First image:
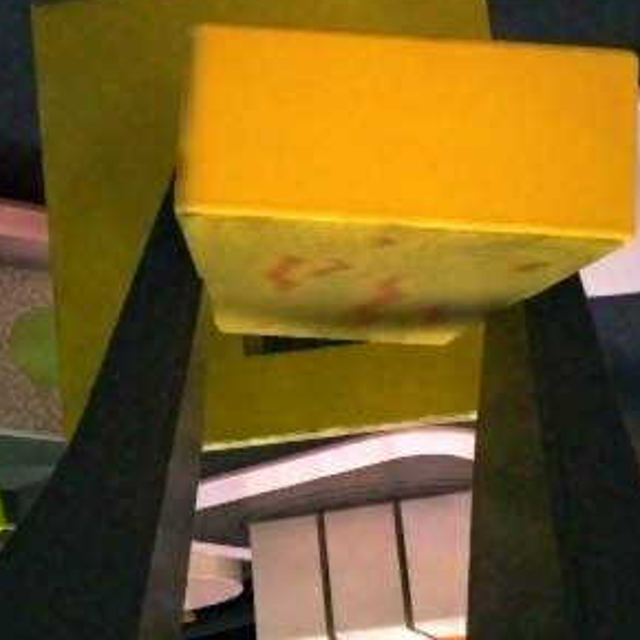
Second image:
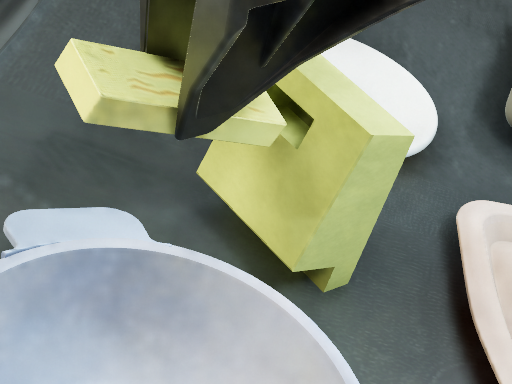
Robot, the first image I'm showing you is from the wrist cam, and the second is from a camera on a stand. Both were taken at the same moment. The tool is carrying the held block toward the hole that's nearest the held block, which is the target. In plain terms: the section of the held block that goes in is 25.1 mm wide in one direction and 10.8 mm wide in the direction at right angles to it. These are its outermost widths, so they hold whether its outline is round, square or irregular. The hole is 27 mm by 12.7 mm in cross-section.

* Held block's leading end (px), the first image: [334, 290]
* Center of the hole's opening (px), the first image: [350, 291]
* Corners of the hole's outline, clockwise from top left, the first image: [233, 253], [456, 225], [469, 330], [244, 357]
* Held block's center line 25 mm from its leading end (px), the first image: [349, 258]
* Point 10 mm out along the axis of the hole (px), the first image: [344, 279]
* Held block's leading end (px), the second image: [262, 110]
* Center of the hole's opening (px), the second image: [281, 112]
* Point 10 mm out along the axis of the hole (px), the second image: [262, 111]
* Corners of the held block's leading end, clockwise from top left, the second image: [255, 73], [288, 125], [270, 148], [238, 96]
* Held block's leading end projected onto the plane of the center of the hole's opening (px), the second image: [285, 111]
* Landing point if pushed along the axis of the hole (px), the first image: [341, 303]
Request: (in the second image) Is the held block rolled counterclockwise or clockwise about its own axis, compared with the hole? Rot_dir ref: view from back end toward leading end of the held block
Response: Clockwise
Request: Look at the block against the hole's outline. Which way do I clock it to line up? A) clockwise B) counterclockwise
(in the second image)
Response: B
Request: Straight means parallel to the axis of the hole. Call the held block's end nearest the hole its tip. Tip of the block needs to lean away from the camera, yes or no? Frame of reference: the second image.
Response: Yes
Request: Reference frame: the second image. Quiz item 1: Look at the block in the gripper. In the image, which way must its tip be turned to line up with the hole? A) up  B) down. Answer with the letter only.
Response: A
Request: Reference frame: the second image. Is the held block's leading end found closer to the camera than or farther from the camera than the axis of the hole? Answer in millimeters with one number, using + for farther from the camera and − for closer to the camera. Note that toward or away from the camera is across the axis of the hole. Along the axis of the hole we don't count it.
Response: -2
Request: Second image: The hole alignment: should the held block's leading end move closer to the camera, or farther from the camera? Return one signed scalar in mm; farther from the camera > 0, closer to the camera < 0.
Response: 2
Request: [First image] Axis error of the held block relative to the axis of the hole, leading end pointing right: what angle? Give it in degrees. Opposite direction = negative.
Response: -7
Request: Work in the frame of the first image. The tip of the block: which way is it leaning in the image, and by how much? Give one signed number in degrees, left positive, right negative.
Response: 7°
